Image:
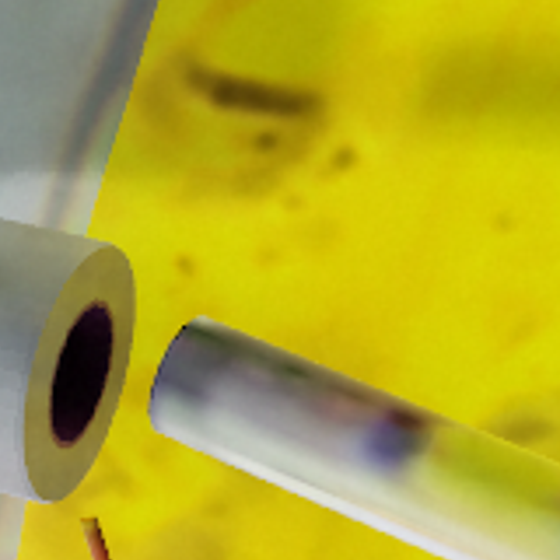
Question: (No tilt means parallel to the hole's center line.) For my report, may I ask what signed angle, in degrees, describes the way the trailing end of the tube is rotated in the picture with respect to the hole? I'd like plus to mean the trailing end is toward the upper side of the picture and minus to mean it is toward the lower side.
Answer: -8°
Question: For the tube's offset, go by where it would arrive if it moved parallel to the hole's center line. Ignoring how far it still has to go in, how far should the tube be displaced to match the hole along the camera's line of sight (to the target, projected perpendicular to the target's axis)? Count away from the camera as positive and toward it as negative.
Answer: -2.3 mm
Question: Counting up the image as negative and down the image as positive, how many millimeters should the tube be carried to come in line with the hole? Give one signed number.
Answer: +2.0 mm
